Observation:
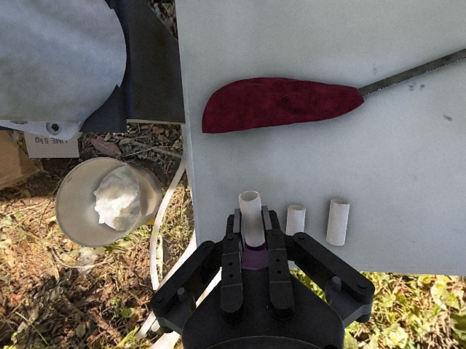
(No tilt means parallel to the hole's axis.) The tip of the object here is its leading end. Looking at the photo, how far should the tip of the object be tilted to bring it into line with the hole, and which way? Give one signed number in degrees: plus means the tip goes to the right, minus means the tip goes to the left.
-9°

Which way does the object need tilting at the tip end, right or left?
Left

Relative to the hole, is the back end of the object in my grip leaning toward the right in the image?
No

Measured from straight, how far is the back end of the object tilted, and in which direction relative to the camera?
13°, toward the camera

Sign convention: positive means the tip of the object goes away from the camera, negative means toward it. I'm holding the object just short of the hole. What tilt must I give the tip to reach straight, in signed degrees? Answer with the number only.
-13
